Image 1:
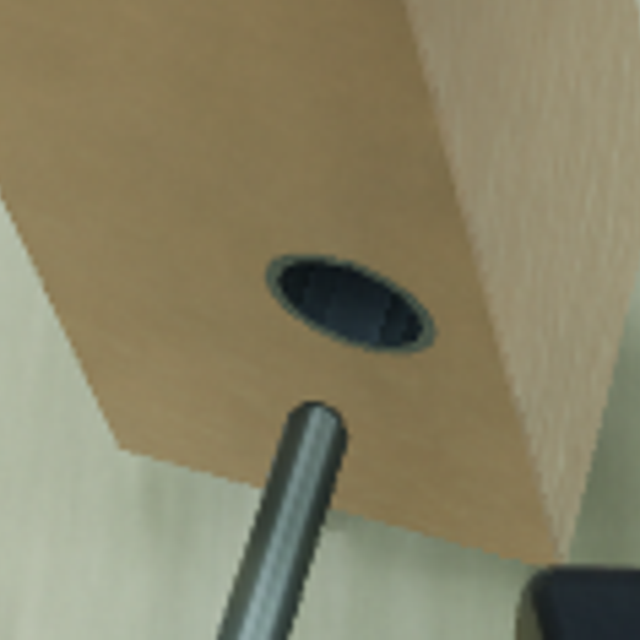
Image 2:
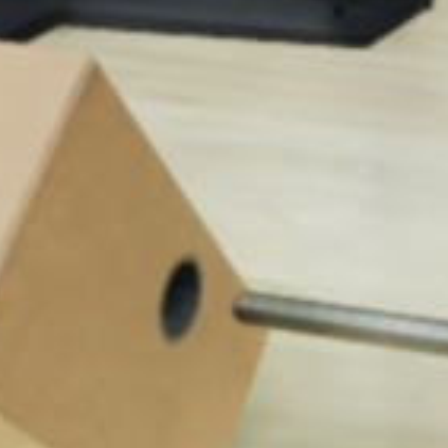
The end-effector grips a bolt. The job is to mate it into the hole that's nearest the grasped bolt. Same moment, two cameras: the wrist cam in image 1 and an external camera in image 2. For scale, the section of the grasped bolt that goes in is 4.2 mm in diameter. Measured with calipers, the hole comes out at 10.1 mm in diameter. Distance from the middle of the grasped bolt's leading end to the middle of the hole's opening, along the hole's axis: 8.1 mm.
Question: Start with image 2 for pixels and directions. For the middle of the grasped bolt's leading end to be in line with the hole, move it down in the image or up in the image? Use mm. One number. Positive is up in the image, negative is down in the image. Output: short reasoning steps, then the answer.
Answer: Leading end at (238, 306), hole at (181, 299)
Gap along the axis ≈ 8.1 mm
Pushed straight in, it lands at (182, 293)
Its miss has a component of 5.8 px up in the image
Scale that way ≈ 7.7 px/mm
Offset = 5.8 / 7.7 = 0.8 mm
So: -0.8
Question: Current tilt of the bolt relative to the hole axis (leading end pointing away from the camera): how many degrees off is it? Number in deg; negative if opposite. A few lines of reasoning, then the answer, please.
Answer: If it were straight, the bolt would be seen about 68° from end-on
It's seen about 64° from end-on
Its tail end leans 68 - 64 = 4° towards the camera, so its leading end points away from the camera
So: 4
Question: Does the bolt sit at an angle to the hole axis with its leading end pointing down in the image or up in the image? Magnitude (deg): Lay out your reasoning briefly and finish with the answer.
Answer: Leading end at (238, 306)
20 mm back along its center line: (386, 329)
If it were straight, that would be at (386, 339)
The difference has a component of 9.4 px up in the image
At about 8.3 px/mm, that's 9.4 / 8.3 = 1.1 mm
Its tail end leans asin(1.1 / 20) = 3° that way, so its leading end points down in the image
So: 3 degrees down
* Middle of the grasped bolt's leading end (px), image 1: (321, 414)
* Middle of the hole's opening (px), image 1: (349, 304)
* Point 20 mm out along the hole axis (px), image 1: (256, 592)
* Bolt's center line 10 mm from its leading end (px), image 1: (277, 558)
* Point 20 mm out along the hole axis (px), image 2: (324, 331)
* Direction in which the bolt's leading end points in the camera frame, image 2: [-0.91, -0.08, 0.41]
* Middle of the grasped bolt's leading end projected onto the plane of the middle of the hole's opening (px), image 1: (357, 303)
